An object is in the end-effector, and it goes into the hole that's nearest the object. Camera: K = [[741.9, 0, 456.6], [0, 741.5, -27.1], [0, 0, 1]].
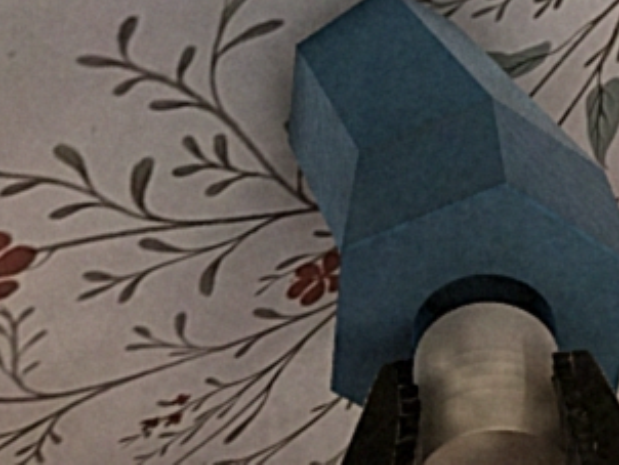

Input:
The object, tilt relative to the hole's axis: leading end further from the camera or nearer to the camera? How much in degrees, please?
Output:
further, 3.5 degrees

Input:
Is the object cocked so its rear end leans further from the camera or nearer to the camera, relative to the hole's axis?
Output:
nearer

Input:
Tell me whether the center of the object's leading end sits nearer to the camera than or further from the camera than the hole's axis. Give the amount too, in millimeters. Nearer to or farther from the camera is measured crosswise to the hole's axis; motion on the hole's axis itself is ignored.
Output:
0 mm

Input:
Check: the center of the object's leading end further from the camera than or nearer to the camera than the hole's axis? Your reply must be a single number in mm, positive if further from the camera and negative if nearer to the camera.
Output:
0

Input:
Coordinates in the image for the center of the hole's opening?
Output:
[484, 334]

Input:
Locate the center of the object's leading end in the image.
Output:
[486, 364]

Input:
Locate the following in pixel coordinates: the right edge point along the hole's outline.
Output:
[556, 328]

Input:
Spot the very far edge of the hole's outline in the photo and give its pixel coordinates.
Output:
[489, 391]

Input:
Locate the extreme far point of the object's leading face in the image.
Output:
[491, 424]

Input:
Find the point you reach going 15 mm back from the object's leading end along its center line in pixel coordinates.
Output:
[493, 461]

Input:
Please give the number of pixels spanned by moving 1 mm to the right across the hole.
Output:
7.0

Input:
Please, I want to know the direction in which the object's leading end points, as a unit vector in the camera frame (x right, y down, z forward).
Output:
[-0.02, -0.23, 0.97]

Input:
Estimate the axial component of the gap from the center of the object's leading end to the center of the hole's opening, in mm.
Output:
5 mm
